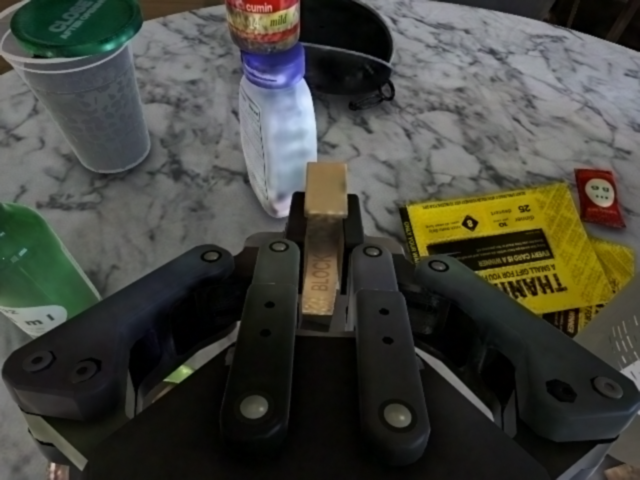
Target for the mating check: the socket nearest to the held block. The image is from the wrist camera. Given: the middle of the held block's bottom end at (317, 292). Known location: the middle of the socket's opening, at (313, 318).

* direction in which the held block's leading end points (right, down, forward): [-0.04, 0.59, 0.81]
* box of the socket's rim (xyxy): [289, 291, 336, 346]
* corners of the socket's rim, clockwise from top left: (303, 291), (336, 299), (324, 346), (289, 337)
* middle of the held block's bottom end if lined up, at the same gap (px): (316, 278)
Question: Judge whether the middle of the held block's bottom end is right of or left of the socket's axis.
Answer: right
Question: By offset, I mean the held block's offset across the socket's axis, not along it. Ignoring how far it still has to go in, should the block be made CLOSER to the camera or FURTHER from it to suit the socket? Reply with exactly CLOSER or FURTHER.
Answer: FURTHER
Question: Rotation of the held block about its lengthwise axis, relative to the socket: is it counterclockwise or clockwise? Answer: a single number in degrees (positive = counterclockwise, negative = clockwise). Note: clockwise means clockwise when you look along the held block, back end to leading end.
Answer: 13
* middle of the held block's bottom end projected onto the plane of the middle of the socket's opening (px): (314, 330)
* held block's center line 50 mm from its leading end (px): (322, 230)
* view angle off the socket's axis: 26 deg
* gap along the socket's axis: 44 mm
